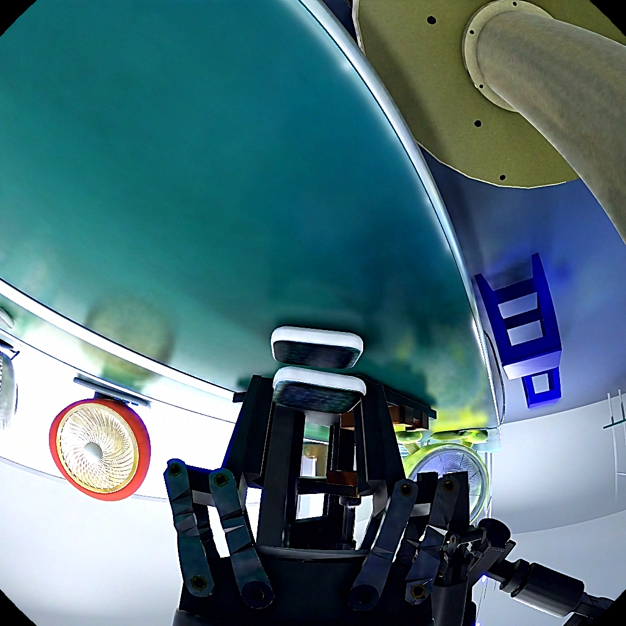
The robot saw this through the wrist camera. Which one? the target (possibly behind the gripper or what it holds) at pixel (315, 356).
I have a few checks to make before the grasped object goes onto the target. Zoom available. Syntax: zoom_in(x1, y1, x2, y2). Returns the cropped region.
zoom_in(190, 250, 390, 450)
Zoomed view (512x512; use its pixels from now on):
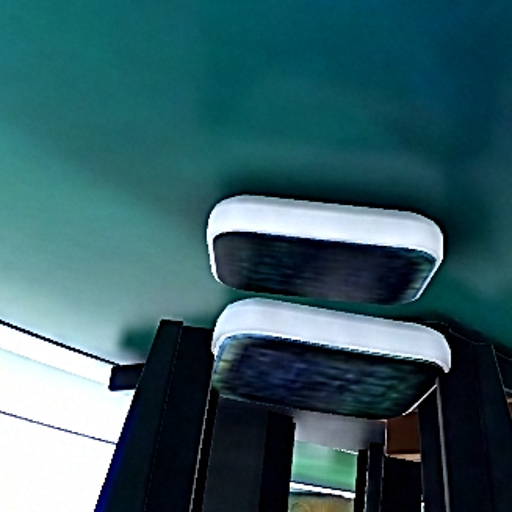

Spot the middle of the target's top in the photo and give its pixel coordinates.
(320, 273)

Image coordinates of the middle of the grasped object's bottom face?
(324, 338)

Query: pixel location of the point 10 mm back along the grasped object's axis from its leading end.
(321, 380)

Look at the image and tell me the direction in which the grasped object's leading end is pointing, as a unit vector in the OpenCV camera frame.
[0.06, -0.76, 0.64]

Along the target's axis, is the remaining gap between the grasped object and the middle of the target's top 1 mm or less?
No

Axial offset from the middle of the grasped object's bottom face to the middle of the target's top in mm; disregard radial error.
12 mm

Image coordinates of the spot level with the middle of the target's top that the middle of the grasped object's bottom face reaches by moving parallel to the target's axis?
(328, 285)

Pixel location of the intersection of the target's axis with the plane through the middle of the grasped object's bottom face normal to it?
(315, 328)

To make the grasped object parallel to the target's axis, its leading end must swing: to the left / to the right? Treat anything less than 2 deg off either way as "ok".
ok

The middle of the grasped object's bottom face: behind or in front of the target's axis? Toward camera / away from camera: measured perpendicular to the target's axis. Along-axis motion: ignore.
Behind

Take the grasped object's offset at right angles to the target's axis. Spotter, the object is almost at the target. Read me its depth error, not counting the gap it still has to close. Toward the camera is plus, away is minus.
-7 mm

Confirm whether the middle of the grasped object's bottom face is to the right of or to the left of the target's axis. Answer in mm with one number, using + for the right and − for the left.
2

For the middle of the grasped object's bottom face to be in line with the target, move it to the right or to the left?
Left

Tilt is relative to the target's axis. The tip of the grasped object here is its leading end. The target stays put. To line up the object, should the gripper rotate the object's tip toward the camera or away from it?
Rotate the tip 11° toward the camera.

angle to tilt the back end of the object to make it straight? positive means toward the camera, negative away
-11°

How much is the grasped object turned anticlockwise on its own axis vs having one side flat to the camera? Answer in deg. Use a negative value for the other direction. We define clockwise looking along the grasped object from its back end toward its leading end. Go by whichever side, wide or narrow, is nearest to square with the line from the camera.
-13

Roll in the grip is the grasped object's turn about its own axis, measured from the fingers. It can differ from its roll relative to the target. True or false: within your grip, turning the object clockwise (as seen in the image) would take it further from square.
True

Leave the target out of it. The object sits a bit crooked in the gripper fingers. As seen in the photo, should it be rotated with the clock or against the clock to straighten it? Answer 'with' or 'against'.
against

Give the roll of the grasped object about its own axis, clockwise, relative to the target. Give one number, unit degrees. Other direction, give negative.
9
